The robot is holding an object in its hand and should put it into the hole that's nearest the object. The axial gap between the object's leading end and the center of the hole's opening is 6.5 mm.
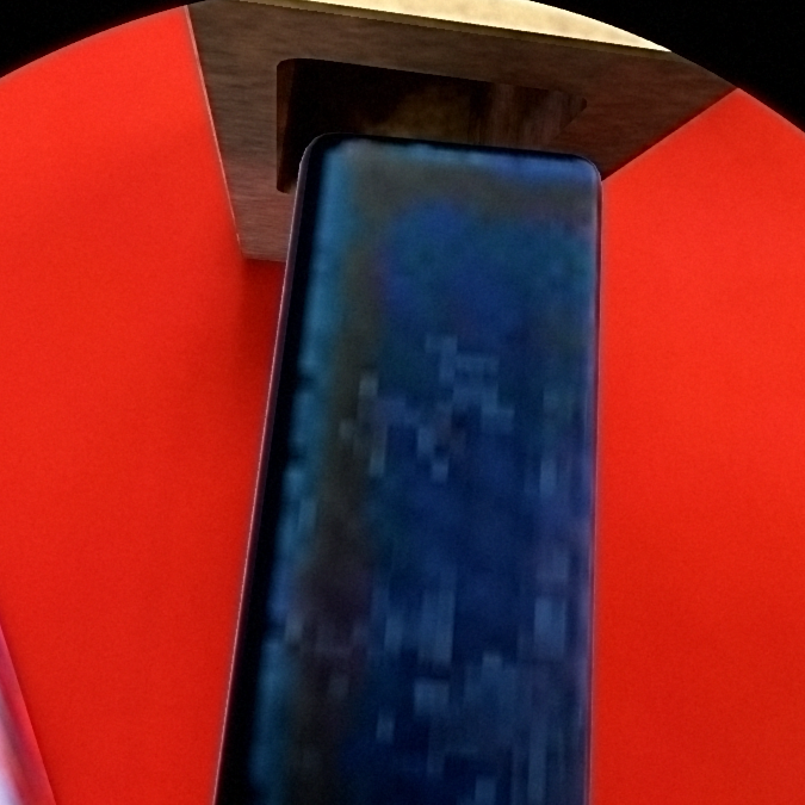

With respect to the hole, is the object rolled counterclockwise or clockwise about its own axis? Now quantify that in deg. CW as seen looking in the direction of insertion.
5 degrees counterclockwise
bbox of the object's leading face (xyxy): [311, 122, 601, 242]
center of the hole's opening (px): (400, 155)
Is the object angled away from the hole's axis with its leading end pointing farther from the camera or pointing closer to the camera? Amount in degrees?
1 degree closer
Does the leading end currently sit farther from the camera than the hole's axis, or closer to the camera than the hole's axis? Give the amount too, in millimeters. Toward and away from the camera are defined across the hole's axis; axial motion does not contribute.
3.3 mm closer
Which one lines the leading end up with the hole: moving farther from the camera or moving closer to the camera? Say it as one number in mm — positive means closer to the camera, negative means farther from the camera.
-3.3
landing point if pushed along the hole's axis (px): (440, 153)
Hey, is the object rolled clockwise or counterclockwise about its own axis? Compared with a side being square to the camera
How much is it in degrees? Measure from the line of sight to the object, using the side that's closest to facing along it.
3 degrees clockwise
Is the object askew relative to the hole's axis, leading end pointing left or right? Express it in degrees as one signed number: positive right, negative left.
0
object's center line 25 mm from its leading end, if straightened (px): (421, 379)
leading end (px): (437, 196)
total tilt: 1 degree
